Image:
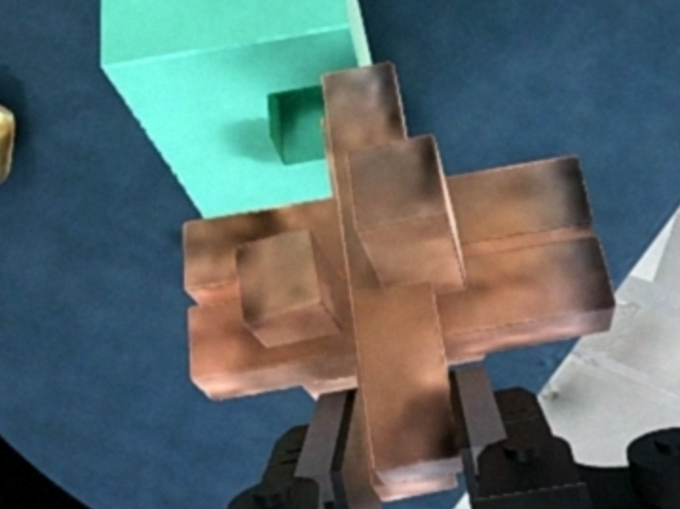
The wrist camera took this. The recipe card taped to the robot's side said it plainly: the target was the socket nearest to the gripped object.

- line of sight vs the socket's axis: 59°
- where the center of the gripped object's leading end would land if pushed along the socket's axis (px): [359, 104]
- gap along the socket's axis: 0.3 mm
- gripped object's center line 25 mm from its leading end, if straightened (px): [375, 219]
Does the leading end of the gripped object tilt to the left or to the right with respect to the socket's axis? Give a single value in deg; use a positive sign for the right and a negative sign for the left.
-1
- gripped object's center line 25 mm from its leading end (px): [376, 218]
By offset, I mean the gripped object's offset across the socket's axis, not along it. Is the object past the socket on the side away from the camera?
No
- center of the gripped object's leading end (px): [360, 106]
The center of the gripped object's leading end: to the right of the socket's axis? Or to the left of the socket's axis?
right
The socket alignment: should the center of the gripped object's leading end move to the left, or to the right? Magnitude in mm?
10.5 mm left
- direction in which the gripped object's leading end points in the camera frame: [-0.14, -0.87, 0.48]
